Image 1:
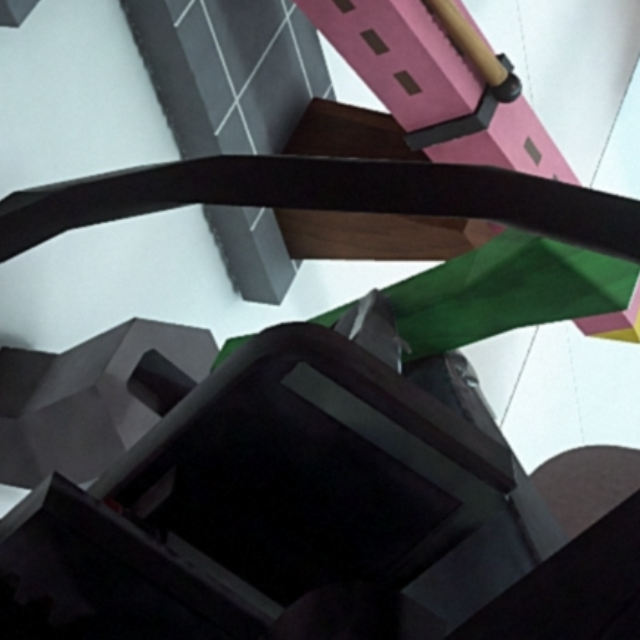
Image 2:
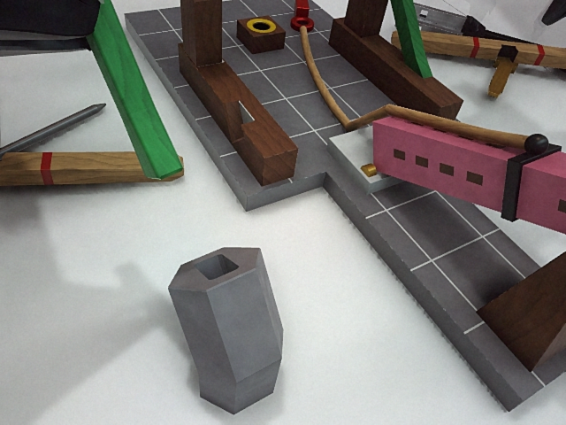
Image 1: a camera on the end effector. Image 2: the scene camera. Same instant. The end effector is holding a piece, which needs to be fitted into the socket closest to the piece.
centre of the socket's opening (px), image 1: (173, 394)
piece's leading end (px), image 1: (253, 381)
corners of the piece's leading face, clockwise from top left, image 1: (226, 335), (299, 386), (280, 426), (205, 375)
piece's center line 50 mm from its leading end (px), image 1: (427, 315)
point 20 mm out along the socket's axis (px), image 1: (232, 371)
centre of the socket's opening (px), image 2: (215, 266)
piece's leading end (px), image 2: (164, 174)
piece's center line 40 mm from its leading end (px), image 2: (104, 33)
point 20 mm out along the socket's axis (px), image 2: (196, 206)
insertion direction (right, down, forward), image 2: [0.24, 0.92, 0.29]
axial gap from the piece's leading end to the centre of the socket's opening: 31.9 mm
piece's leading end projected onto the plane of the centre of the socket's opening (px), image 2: (197, 273)
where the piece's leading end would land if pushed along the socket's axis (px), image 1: (155, 418)
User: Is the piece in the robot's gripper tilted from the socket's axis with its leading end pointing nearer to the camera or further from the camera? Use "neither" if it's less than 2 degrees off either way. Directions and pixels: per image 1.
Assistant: further
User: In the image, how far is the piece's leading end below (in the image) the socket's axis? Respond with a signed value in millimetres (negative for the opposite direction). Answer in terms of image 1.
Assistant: +2.9
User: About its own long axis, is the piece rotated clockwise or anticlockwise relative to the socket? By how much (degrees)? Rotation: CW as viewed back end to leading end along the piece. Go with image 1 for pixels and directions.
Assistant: anticlockwise, 3 degrees
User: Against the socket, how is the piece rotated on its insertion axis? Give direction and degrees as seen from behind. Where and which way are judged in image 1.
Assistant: Anticlockwise 3°
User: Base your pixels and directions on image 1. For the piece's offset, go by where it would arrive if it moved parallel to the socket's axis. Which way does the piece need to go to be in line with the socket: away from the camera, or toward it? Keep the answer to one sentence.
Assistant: It needs to go away from the camera.
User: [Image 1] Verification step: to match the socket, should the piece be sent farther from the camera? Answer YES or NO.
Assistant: YES
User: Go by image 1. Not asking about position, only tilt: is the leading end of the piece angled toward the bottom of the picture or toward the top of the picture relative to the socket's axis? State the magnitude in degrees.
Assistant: 0 degrees
